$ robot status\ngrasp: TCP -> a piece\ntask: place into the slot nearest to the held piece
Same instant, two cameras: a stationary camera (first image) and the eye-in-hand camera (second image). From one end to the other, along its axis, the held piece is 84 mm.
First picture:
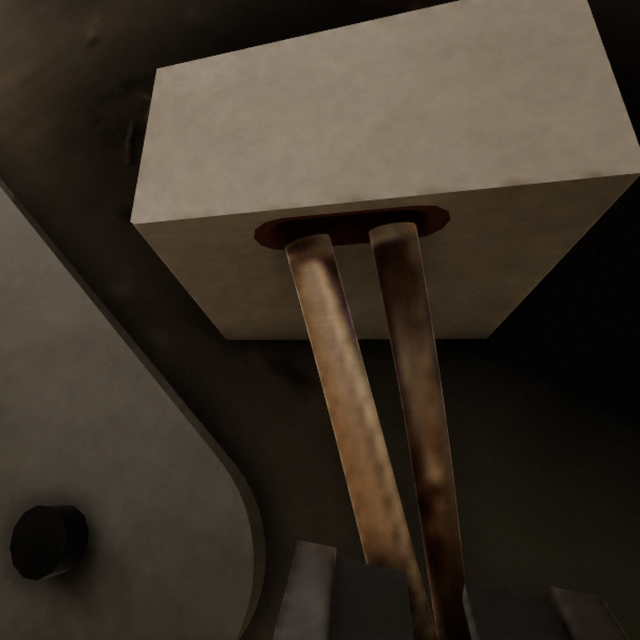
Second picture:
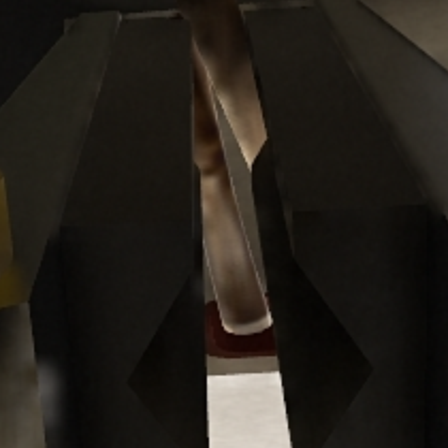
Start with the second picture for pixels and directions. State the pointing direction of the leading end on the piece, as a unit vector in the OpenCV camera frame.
[0.25, 0.49, 0.83]
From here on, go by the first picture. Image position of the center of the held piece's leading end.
(346, 232)
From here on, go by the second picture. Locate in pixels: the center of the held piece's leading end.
(296, 319)
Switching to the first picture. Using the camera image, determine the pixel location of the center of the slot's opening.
(344, 230)
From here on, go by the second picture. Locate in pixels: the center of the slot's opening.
(297, 320)
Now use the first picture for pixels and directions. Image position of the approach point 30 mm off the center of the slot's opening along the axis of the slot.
(351, 398)
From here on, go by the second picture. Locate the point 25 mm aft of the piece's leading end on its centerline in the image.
(264, 233)
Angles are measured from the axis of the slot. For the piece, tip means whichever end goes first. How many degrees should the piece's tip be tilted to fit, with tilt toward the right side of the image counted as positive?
-8°
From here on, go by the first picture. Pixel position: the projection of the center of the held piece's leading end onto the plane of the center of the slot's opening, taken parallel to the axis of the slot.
(346, 229)
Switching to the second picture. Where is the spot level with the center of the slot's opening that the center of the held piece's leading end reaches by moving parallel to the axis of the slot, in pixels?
(296, 321)
